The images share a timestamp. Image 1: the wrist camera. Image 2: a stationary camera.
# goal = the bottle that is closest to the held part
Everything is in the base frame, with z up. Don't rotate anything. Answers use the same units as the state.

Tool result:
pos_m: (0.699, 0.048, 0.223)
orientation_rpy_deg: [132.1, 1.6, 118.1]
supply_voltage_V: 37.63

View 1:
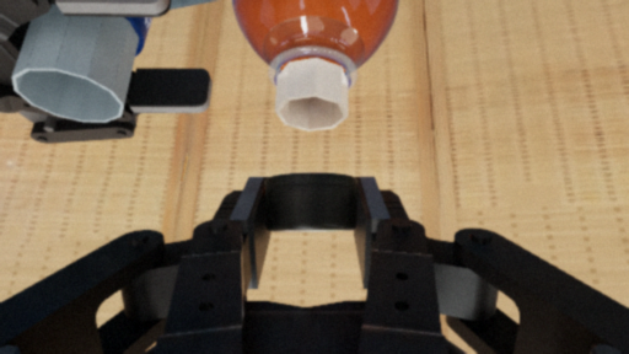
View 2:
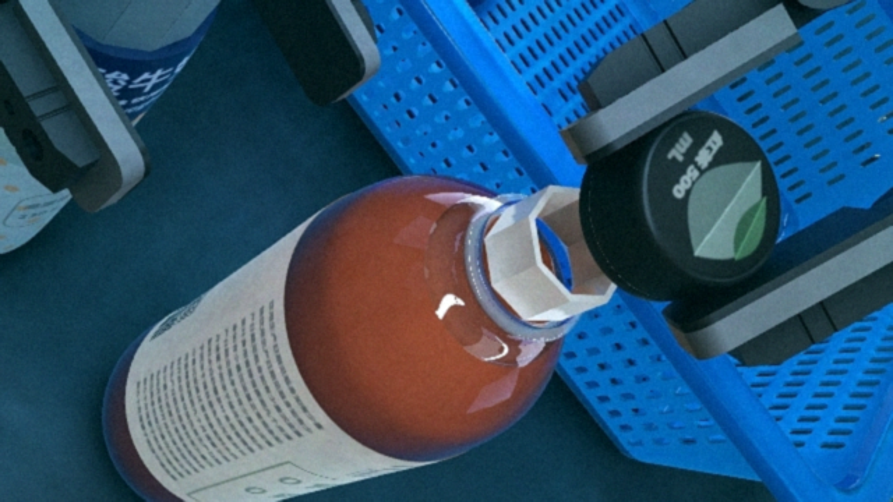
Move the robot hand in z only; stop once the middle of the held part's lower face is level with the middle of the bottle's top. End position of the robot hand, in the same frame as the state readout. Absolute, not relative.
(0.699, 0.048, 0.200)
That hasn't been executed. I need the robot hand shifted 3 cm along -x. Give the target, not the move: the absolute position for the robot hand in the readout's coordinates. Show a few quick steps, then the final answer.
Now at (0.699, 0.048, 0.223)
Move by (-0.030, 0.000, 0.000)
x: 0.699 - 0.030 = 0.669
y: 0.048 + 0.000 = 0.048
z: 0.223 + 0.000 = 0.223
Final answer: (0.669, 0.048, 0.223)
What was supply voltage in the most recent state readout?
37.63 V
